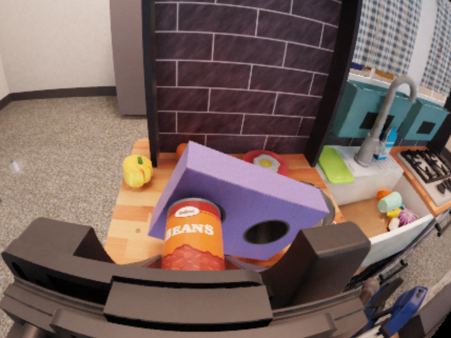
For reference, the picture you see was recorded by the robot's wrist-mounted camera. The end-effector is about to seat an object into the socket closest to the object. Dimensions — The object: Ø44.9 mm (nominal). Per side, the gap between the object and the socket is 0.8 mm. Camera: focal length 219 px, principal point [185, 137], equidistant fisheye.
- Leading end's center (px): [193, 215]
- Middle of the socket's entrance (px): [198, 216]
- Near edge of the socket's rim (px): [199, 201]
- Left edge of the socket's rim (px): [173, 215]
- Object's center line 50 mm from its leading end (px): [192, 268]
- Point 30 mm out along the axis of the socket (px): [196, 245]
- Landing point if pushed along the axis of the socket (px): [194, 206]
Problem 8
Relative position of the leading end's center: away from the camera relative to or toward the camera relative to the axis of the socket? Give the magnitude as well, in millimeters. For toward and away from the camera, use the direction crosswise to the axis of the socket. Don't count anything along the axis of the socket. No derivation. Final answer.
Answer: Toward, 15 mm
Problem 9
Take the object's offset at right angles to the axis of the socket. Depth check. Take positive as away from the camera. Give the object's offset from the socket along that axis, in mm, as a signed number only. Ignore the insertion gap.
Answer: -15
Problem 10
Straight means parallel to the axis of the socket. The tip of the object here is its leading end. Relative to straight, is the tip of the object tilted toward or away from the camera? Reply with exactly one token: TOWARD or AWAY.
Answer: AWAY
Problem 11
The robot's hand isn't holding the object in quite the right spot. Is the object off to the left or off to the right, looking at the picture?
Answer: It's off to the left.
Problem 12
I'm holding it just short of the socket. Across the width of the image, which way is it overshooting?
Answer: To the left.
